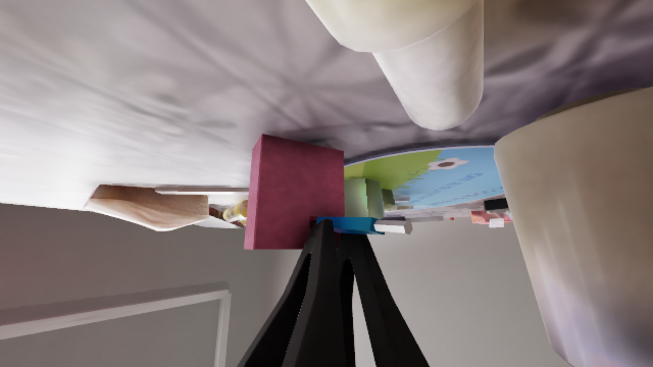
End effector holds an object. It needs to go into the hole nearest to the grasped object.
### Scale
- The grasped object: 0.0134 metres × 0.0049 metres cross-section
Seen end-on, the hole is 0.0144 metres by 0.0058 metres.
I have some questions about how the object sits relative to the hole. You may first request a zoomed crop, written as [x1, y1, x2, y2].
[290, 160, 420, 290]
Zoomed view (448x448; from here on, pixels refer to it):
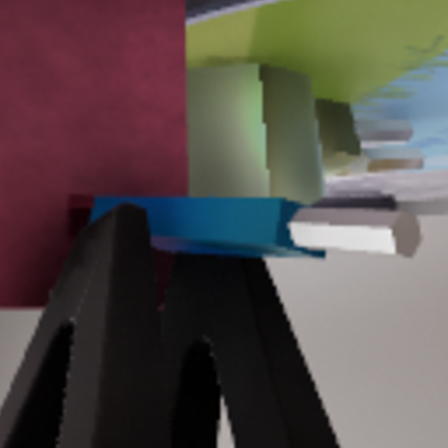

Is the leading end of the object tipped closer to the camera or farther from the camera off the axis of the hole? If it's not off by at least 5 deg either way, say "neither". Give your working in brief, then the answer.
If it were straight, the object would be seen about 29° from end-on
It's seen about 27° from end-on
Its back end leans 29 - 27 = 2° closer to the camera, so its leading end points farther from the camera
=> neither

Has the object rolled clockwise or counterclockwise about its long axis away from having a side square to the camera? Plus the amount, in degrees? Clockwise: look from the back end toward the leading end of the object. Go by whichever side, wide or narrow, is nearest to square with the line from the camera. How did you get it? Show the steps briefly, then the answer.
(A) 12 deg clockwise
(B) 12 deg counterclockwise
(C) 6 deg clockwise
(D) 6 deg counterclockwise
Across its leading end, its midline runs from [128, 241] to [135, 207]
Square to the camera, that would run from [131, 241] to [132, 207]
So it's rolled about 12° clockwise
=> A

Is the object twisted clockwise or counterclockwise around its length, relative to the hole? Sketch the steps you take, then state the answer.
Across its leading end, its midline runs from [128, 241] to [135, 207]
Matched to the hole, that would run from [131, 241] to [132, 207]
So it's rolled about 11° clockwise
=> Clockwise

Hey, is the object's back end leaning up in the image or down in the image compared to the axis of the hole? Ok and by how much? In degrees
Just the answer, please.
Down, 5 deg

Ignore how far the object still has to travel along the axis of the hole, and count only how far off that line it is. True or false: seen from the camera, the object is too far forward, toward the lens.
False

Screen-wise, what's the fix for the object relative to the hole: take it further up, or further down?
Take it further up on the screen.

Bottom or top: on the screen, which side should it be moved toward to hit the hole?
top

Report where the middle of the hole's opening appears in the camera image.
[113, 217]

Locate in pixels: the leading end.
[131, 224]

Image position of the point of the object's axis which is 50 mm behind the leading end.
[379, 232]

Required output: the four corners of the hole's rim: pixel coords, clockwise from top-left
[68, 194], [156, 200], [156, 240], [67, 236]

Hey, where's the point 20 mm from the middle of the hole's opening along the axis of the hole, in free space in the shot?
[186, 203]

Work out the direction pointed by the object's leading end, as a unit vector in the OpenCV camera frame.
[-0.45, 0.13, 0.88]

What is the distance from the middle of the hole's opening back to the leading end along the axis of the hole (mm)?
0.8 mm

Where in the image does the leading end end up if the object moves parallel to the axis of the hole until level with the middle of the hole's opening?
[129, 224]
